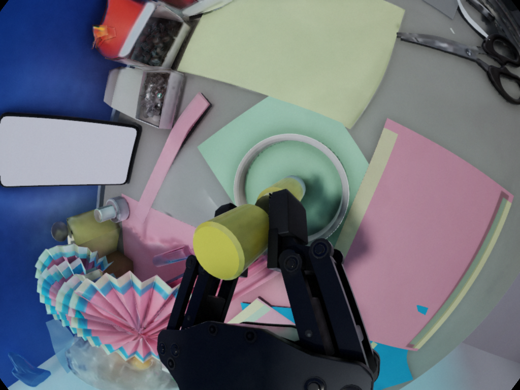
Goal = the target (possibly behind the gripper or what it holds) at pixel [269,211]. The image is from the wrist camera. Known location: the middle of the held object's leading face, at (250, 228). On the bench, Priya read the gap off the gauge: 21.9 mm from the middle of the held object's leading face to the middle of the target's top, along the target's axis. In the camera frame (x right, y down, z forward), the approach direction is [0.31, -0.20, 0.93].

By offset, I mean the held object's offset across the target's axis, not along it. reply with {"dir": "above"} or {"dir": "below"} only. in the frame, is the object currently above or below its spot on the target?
{"dir": "below"}

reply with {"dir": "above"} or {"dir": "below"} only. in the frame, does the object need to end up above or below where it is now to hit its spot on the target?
{"dir": "above"}

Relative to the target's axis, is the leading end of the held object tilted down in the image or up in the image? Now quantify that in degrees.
0.8° up

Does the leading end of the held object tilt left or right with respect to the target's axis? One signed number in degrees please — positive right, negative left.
8.5

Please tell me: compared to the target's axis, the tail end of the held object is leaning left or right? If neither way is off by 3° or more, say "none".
Left

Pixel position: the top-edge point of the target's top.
(269, 194)

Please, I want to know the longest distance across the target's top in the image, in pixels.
33

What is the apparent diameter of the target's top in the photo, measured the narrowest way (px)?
30

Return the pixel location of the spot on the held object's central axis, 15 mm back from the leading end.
(230, 243)

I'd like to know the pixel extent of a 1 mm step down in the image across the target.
2.0

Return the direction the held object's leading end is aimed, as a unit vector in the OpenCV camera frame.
[0.45, -0.20, 0.87]

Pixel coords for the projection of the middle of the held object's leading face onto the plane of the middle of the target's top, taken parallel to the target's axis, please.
(266, 213)

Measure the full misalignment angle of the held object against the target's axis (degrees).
8.6
